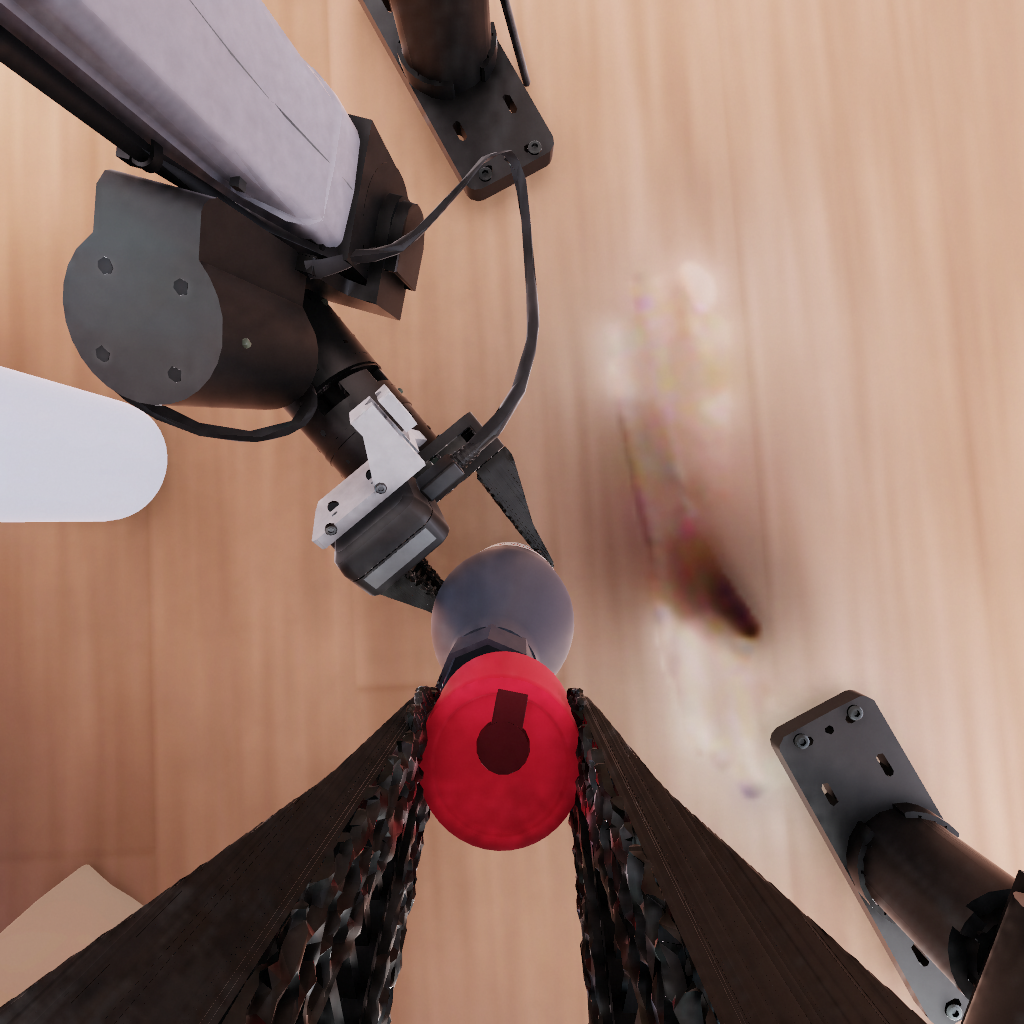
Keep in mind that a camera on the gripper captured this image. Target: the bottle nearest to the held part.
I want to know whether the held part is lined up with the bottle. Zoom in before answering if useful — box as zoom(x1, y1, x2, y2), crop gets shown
zoom(370, 600, 660, 890)
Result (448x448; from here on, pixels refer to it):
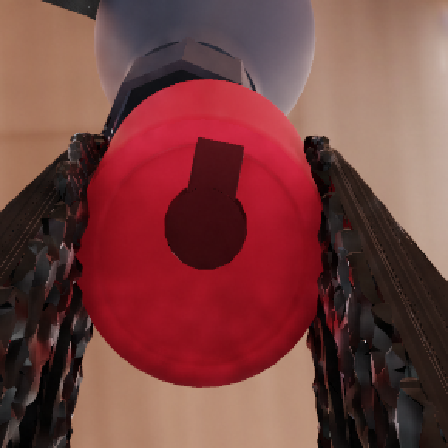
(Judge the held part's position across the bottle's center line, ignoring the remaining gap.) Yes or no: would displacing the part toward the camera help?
Yes
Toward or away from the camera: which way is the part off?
Away from the camera
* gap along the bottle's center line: 2.8 mm
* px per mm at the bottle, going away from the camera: 6.5
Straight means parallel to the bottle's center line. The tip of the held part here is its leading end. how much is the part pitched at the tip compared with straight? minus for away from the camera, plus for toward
-2°
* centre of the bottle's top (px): [181, 146]
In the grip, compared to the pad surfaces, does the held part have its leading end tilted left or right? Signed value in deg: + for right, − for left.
0
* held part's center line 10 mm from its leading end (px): [204, 217]
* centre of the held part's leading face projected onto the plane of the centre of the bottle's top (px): [207, 177]
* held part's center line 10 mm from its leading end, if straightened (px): [203, 220]
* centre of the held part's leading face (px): [206, 185]
